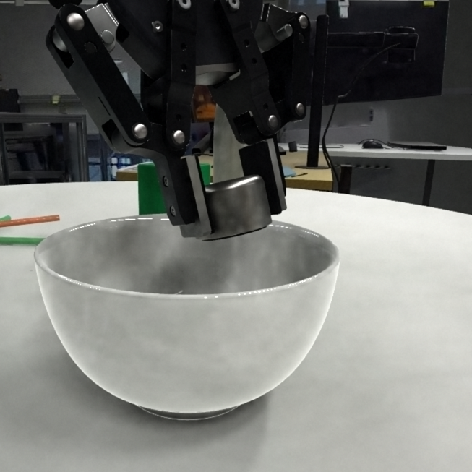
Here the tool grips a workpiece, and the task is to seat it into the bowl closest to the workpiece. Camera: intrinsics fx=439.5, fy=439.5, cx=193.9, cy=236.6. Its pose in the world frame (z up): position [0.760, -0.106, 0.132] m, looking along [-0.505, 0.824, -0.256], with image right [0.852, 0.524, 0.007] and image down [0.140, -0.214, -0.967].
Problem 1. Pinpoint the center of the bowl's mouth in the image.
(187,242)

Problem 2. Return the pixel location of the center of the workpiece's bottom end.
(234,232)

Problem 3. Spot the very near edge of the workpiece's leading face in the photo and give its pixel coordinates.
(234,237)

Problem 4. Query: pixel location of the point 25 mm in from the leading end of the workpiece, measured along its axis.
(223,184)

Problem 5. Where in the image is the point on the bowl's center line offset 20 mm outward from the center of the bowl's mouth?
(187,204)

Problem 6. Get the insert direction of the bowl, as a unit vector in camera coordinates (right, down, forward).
[-0.01, 0.97, 0.26]

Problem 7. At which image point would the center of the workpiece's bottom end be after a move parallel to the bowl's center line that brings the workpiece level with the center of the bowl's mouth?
(233,246)

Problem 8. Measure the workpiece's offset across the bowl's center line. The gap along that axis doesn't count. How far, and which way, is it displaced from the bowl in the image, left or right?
24.0 mm right

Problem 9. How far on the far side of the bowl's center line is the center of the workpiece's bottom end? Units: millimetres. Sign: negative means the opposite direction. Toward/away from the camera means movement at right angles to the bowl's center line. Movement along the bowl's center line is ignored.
-6.7

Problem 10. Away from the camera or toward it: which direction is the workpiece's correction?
Away from the camera.

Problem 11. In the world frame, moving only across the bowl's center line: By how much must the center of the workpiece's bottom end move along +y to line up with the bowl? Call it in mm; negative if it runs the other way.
-5.9

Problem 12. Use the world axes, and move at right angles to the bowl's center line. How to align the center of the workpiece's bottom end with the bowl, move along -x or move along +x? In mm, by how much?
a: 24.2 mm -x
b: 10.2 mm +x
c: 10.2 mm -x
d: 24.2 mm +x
a

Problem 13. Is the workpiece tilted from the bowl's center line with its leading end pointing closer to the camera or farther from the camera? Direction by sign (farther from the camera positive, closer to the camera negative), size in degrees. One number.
-8

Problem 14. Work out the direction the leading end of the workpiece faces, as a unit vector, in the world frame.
[0.27, -0.01, -0.96]

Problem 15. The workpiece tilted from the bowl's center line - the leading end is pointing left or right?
Right

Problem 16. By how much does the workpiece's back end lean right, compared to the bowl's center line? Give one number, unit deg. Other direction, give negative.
-13

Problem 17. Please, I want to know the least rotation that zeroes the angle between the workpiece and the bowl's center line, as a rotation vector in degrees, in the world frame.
[1, 16, 0]
